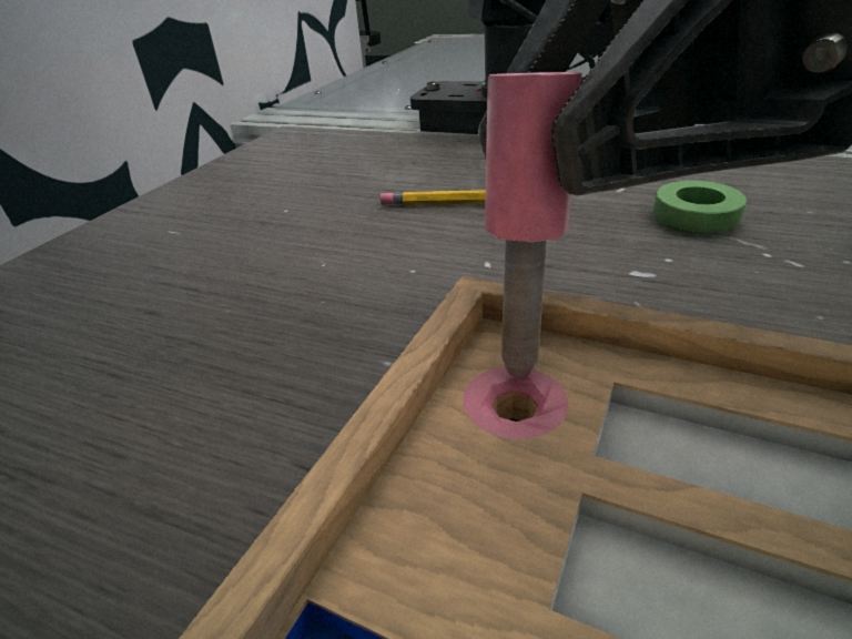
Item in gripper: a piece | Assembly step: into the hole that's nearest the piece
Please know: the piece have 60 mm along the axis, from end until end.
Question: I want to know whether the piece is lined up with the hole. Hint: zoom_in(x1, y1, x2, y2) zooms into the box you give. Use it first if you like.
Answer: zoom_in(390, 230, 630, 470)
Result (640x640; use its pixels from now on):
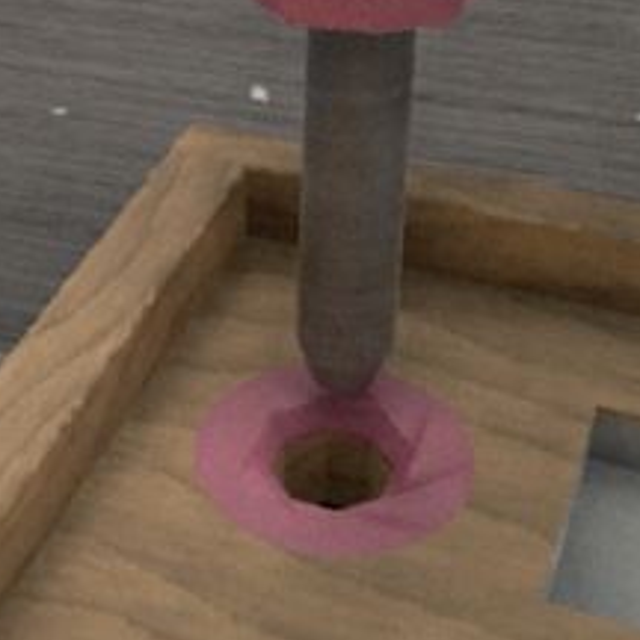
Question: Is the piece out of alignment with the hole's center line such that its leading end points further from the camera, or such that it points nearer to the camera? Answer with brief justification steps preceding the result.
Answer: Leading end at [343, 379]
30 mm back along its center line: [361, 28]
If it were straight, that would be at [356, 57]
The difference has a component of 35.0 px further from the camera
At about 6.44 px/mm, that's 35.0 / 6.44 = 5.4 mm
Its back end leans asin(5.4 / 30) = 10° that way, so its leading end points nearer to the camera
=> nearer
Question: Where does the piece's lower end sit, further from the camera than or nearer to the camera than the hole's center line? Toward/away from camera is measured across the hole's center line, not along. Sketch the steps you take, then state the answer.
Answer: Leading end at [343, 379], hole at [332, 452]
Gap along the axis ≈ 1.8 mm
Pushed straight in, it lands at [342, 395]
Its miss has a component of 57.7 px further from the camera
Scale that way ≈ 8.31 px/mm
Offset = 57.7 / 8.31 = 6.9 mm
=> further
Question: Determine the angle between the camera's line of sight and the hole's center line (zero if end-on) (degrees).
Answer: 46
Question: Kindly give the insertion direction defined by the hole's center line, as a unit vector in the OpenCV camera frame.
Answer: [0.07, 0.82, 0.57]
